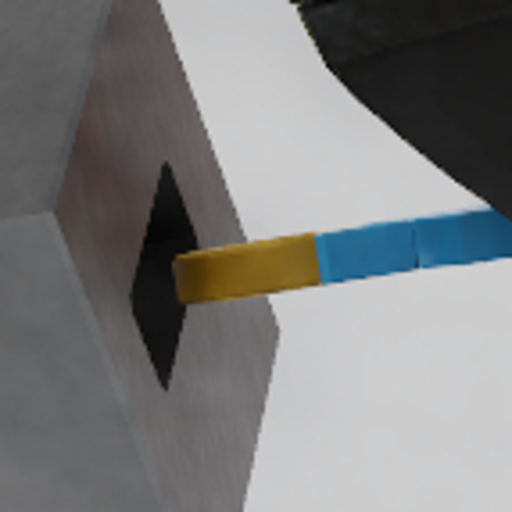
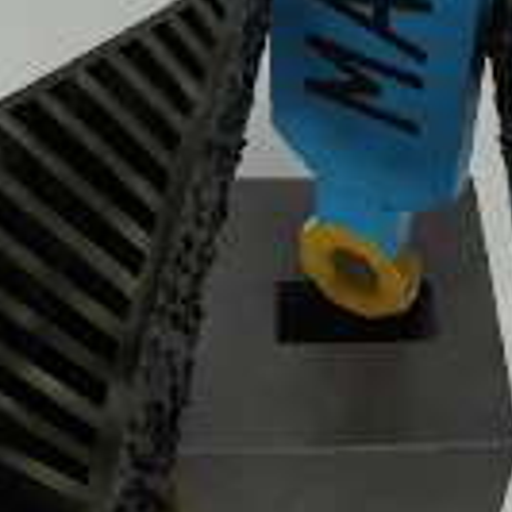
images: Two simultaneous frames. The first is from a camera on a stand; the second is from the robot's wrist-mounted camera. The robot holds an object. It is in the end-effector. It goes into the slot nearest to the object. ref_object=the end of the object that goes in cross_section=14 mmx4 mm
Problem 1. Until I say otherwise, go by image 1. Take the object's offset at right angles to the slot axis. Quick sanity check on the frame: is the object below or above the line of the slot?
Below
